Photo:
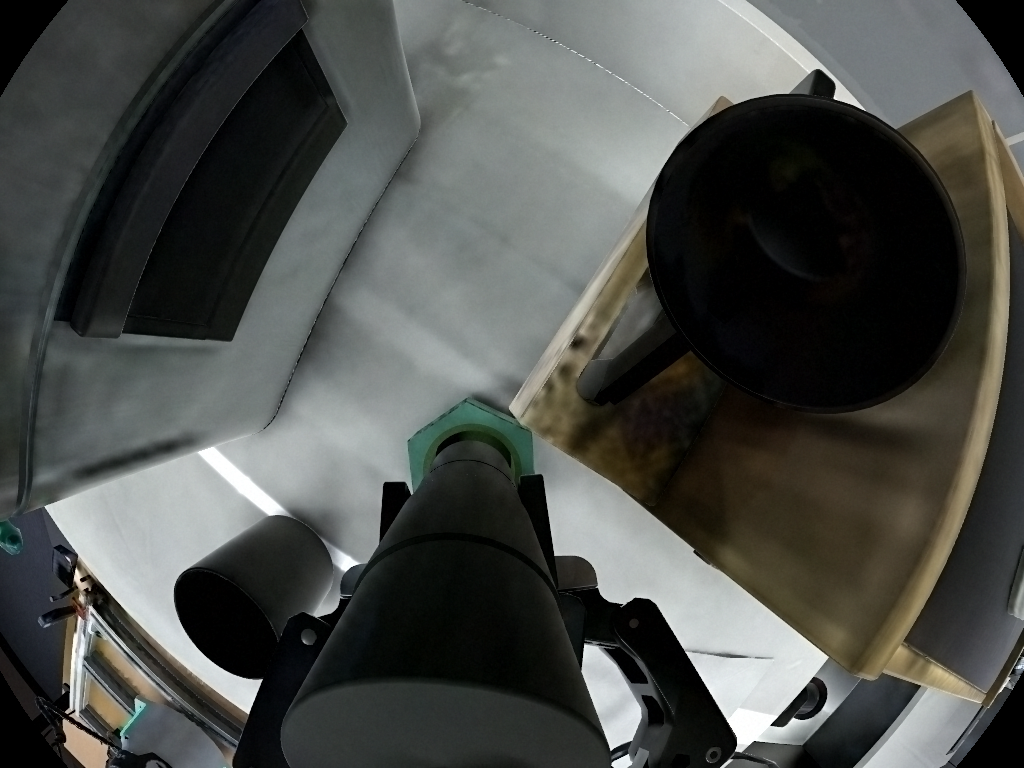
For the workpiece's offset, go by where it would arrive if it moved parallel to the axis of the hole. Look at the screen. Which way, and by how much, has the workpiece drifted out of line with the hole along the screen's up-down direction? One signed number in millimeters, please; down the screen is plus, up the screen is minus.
+0.9 mm
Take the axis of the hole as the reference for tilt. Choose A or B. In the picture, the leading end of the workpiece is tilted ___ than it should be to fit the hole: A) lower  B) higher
A
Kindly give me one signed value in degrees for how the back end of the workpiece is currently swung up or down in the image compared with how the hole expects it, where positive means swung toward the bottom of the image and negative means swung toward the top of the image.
-2°
